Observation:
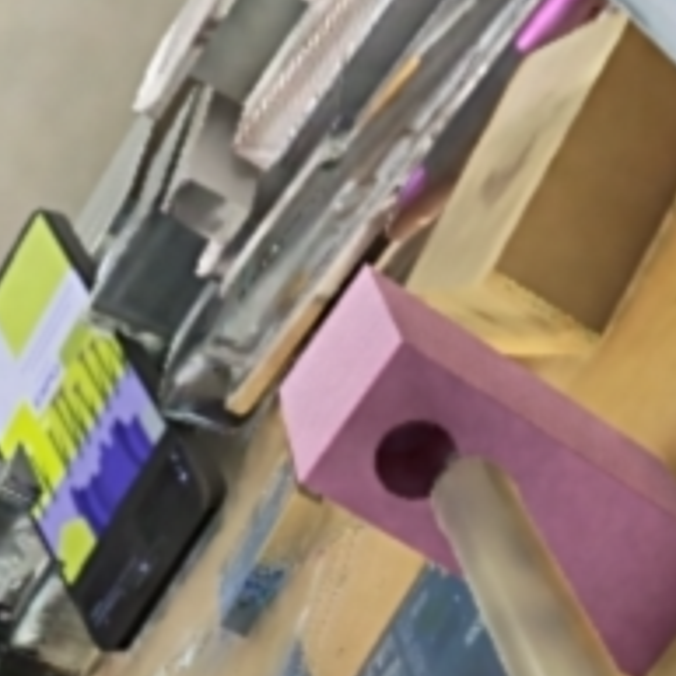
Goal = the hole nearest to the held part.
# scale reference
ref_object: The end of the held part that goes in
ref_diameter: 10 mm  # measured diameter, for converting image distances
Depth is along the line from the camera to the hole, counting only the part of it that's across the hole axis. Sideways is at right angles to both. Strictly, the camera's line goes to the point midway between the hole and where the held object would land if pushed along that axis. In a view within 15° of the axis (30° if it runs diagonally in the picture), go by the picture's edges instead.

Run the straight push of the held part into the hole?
No. Swing the held part's rear end 2° further from the camera, pivoting on its leading end. Move the held part 4.5 mm to the left. Then guide it straight in.
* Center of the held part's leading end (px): (451,453)
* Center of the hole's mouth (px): (416,460)
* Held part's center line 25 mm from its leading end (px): (484,520)
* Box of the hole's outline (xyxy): [373, 420, 458, 499]
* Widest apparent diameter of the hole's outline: 86 px
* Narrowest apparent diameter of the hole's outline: 78 px
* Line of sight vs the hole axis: 22°
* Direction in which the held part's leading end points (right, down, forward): [-0.19, -0.38, 0.90]
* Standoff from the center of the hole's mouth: 2.5 mm
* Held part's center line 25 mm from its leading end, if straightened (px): (486,529)
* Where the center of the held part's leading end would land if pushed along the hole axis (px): (448,446)
